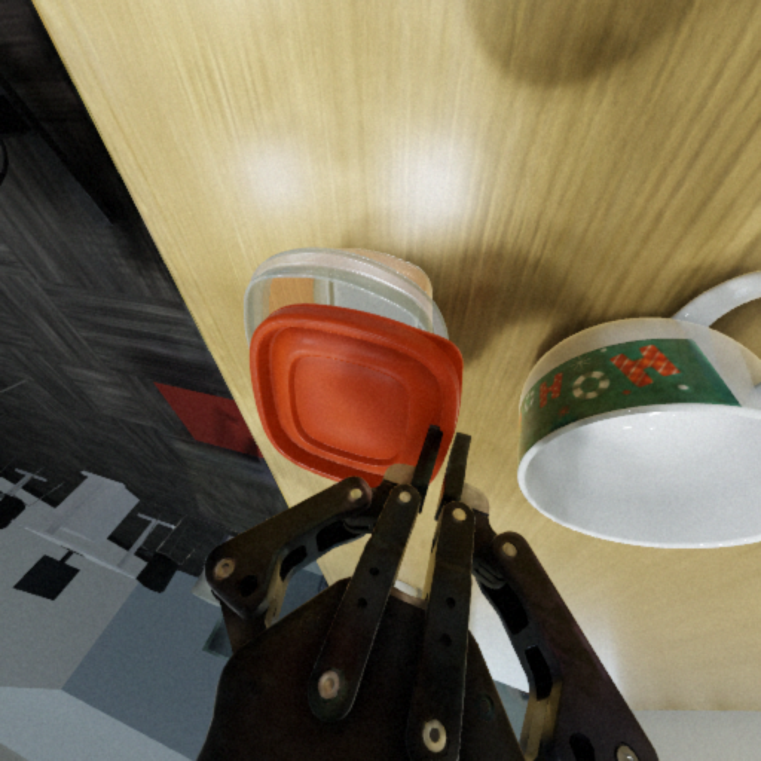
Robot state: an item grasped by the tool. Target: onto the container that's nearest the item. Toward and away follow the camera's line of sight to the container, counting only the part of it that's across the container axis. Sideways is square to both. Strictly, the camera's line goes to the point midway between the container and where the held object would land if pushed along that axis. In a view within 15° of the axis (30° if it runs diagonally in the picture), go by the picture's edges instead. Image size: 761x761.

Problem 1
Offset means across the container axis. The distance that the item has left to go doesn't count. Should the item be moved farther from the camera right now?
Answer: No

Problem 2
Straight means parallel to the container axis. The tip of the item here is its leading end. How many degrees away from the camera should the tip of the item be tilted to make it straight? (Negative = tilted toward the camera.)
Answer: -8°

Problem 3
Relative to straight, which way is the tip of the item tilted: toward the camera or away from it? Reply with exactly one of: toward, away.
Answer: away

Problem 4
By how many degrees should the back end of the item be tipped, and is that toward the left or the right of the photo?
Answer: 4°, toward the right.

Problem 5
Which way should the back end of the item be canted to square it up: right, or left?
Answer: It should be canted right.

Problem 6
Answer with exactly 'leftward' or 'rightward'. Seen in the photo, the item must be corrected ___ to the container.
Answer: leftward

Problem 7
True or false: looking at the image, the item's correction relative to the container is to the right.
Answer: False
